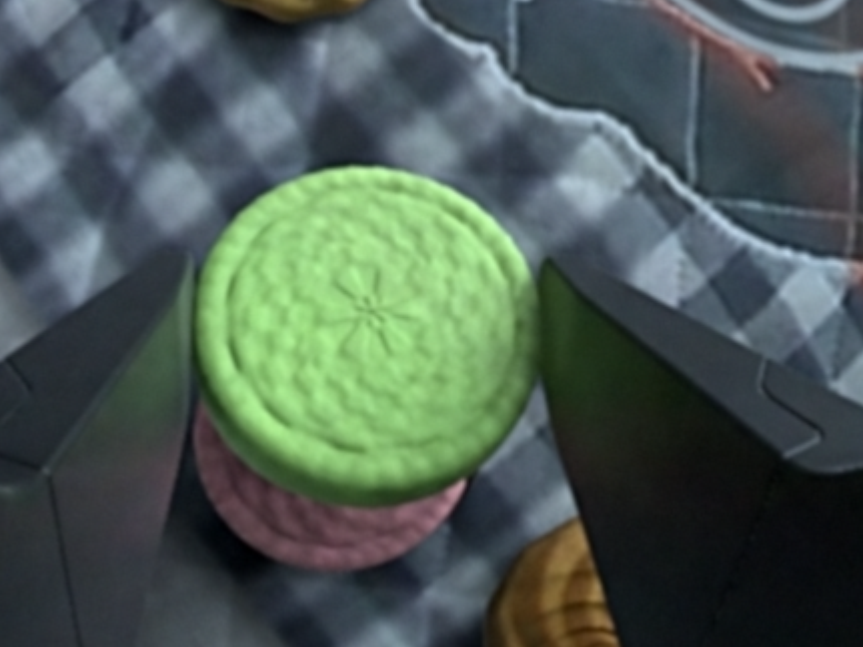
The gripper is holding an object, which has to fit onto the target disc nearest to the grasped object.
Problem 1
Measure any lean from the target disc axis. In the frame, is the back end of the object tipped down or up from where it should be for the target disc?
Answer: up
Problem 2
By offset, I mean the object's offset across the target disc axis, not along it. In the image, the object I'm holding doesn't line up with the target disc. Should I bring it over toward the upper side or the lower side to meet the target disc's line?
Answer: lower
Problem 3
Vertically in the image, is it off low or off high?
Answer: High
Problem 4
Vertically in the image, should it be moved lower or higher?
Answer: Lower
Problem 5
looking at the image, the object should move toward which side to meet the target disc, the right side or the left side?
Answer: the left side
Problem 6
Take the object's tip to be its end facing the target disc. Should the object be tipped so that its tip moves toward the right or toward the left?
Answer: Its tip should move toward the right.
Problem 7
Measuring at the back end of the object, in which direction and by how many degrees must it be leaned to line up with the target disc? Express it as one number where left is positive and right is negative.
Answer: +4°
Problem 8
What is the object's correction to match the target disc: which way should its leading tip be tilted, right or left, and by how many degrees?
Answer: Right, 4 degrees
